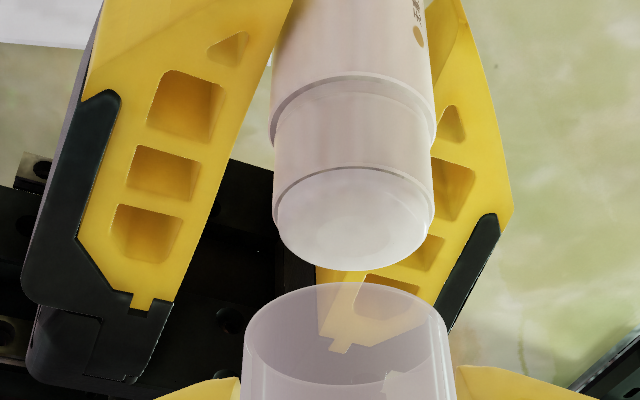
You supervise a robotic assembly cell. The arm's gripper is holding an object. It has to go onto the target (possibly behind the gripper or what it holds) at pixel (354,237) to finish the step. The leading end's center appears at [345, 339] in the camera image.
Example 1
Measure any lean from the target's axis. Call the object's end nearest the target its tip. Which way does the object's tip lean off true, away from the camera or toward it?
Away

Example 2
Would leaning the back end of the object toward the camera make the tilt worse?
Yes

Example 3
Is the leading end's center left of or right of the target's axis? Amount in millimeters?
Left, 1.7 mm

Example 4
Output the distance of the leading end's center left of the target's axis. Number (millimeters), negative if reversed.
+1.7

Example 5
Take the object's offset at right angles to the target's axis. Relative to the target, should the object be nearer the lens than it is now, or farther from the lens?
Nearer

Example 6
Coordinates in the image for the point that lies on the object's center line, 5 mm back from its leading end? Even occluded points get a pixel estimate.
[346, 374]

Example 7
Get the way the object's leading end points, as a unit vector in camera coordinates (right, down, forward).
[-0.01, -0.75, 0.66]

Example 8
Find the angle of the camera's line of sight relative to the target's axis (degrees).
56°

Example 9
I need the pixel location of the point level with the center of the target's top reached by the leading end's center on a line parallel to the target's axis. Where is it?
[342, 245]
